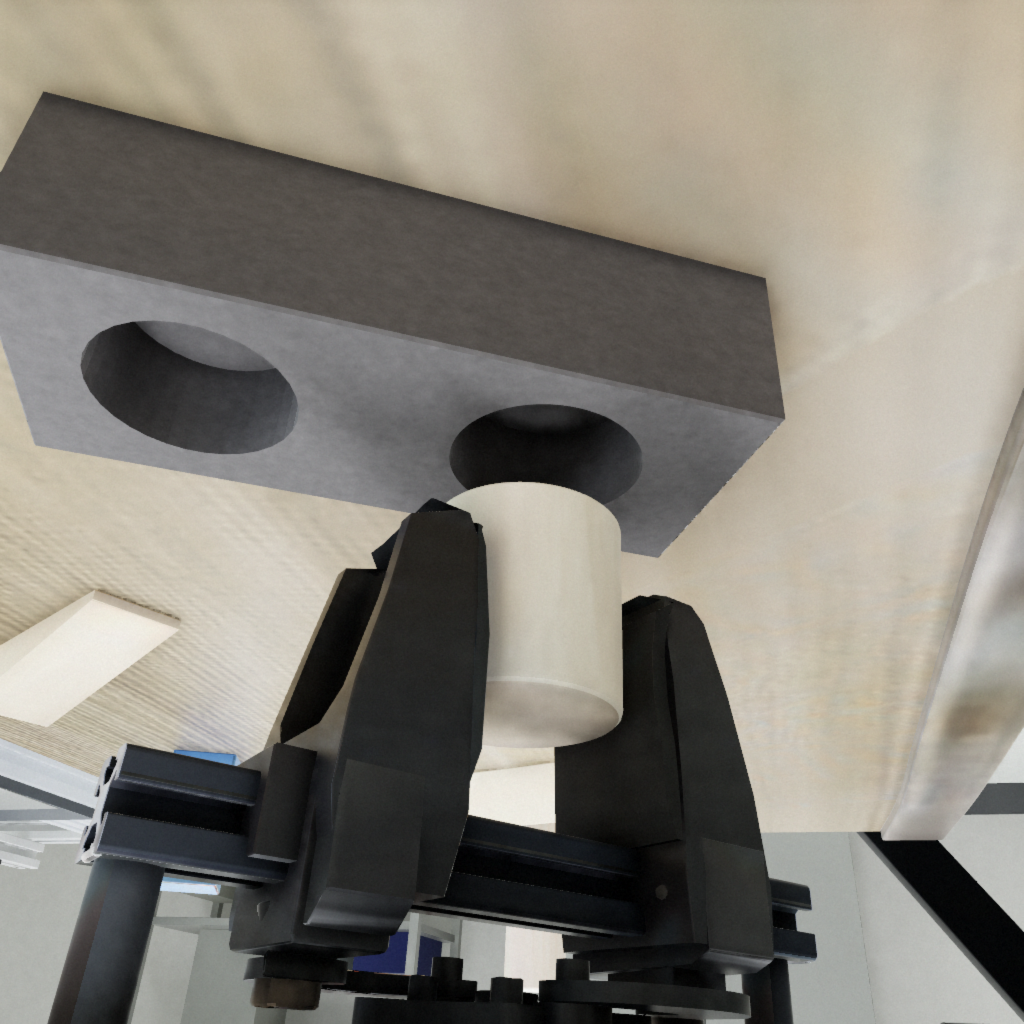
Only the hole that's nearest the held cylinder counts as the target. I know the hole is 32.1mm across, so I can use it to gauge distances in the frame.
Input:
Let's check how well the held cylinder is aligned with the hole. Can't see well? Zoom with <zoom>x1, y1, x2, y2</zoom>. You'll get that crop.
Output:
<zoom>250, 320, 770, 840</zoom>
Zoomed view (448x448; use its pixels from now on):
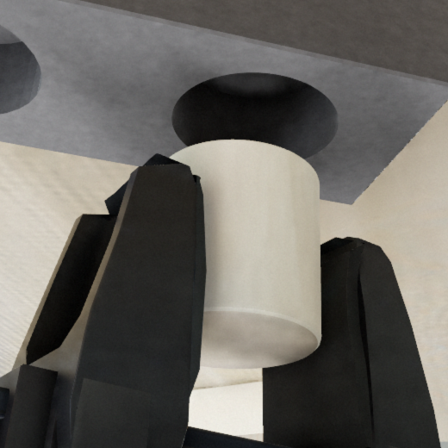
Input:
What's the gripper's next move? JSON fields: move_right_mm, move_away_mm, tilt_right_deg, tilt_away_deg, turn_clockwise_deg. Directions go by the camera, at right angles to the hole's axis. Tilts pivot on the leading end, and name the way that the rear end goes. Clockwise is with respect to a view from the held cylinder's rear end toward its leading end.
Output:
{"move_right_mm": 2.7, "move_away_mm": 1.6, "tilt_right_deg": 0, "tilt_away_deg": 0, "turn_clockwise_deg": 0}
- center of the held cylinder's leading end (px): (238, 182)
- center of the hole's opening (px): (254, 124)
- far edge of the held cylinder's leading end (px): (237, 220)
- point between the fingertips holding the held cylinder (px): (236, 223)
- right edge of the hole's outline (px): (338, 127)
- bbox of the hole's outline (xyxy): [171, 72, 338, 167]
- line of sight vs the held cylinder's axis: 60°
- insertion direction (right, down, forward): [0.05, -0.85, 0.52]
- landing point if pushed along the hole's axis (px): (241, 119)
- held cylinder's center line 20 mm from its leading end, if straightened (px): (233, 285)
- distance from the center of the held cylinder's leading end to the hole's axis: 3.1 mm
